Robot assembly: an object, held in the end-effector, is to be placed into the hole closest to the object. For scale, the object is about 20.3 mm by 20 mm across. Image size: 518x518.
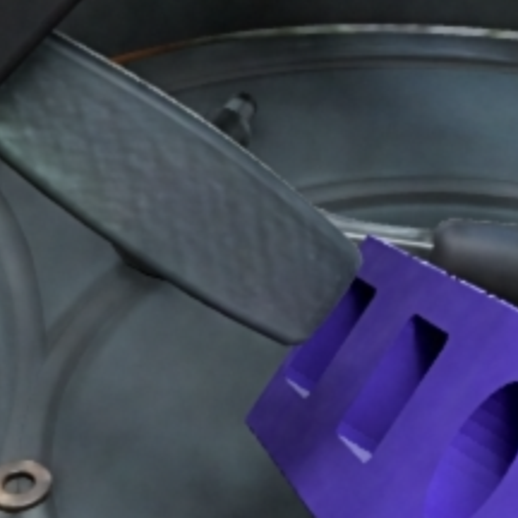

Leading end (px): [330, 299]
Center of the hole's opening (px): [390, 385]
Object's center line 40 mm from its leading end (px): [85, 130]
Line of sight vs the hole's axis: 73 degrees
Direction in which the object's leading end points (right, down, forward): [0.74, 0.54, 0.40]
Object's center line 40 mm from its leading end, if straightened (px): [81, 137]
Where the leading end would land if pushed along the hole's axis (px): [405, 347]
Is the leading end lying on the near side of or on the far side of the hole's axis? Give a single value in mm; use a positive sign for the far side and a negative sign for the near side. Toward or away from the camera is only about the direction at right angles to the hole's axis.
4
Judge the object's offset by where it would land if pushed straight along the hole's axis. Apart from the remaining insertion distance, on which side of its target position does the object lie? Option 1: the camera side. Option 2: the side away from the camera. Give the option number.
2
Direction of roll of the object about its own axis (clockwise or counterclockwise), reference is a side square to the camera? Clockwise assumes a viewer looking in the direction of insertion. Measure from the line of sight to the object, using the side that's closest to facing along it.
Clockwise
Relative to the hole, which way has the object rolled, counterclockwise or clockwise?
Clockwise
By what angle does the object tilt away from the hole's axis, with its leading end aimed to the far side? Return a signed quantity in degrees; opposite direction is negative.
0
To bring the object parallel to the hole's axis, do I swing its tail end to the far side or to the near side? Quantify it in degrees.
0 degrees
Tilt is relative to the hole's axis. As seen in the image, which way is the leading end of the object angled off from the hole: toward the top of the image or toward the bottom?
bottom
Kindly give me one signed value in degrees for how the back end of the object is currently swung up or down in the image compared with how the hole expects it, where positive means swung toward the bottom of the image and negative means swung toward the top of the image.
-2°
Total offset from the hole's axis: 7 mm
